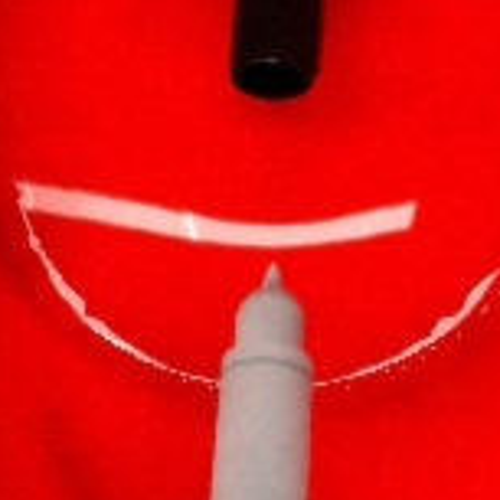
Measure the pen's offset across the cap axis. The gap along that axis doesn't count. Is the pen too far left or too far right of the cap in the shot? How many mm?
Right, 2 mm

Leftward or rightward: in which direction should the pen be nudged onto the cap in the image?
Leftward

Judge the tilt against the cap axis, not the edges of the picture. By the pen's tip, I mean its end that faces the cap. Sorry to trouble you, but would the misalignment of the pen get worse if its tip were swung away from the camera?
Yes

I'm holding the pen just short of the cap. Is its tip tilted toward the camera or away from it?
Away from the camera.

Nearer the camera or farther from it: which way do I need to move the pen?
Farther from it.

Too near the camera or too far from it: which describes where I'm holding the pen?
Too near the camera.
